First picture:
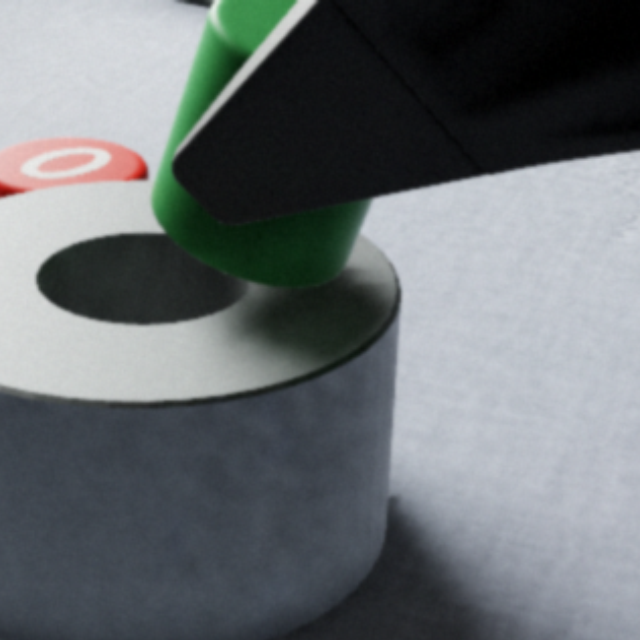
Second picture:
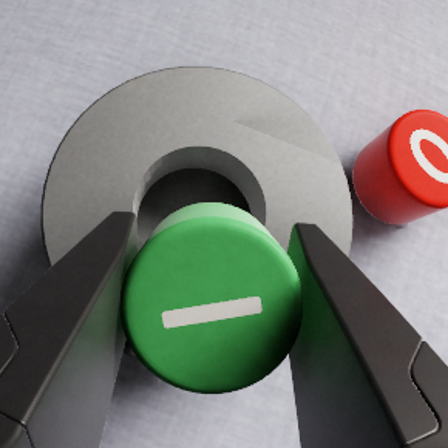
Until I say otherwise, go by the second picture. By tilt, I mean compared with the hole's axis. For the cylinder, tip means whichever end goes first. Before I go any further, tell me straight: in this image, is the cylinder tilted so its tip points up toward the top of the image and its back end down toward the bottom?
Yes

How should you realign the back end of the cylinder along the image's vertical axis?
Tilt it up

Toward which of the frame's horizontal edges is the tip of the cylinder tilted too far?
Toward the top edge

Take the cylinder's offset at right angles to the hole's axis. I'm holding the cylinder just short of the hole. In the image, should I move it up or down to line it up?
up

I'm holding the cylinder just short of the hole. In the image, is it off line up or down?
down

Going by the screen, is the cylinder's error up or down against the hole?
The error is down on the screen.

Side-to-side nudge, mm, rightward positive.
-1 mm

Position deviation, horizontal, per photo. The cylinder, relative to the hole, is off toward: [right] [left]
Right

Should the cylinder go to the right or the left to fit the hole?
It should go to the left.

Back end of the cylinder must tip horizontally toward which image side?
Right

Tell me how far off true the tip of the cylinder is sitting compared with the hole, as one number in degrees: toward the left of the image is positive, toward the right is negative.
-5.0°

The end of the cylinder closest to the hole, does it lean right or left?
It leans right.
